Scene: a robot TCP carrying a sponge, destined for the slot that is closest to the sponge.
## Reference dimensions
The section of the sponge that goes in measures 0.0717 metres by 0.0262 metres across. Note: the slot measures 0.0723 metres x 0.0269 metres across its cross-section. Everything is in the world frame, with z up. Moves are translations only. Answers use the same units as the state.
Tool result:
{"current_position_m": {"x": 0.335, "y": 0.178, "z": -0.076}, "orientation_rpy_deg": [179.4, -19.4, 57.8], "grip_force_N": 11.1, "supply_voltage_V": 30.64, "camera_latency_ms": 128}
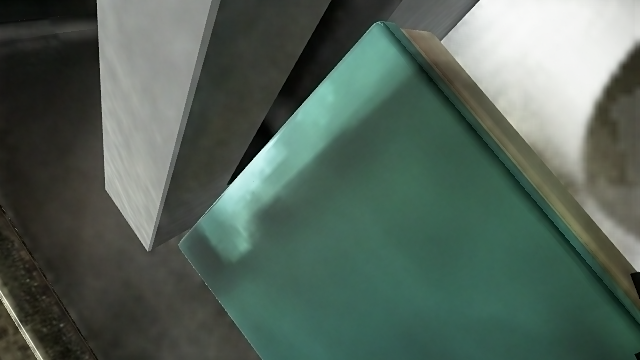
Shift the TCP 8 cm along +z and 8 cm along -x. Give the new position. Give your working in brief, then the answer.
Now at {"x": 0.335, "y": 0.178, "z": -0.076}
Move by {"x": -0.080, "y": 0.000, "z": 0.080}
x: 0.335 - 0.080 = 0.255
y: 0.178 + 0.000 = 0.178
z: -0.076 + 0.080 = 0.004
Answer: {"x": 0.255, "y": 0.178, "z": 0.004}
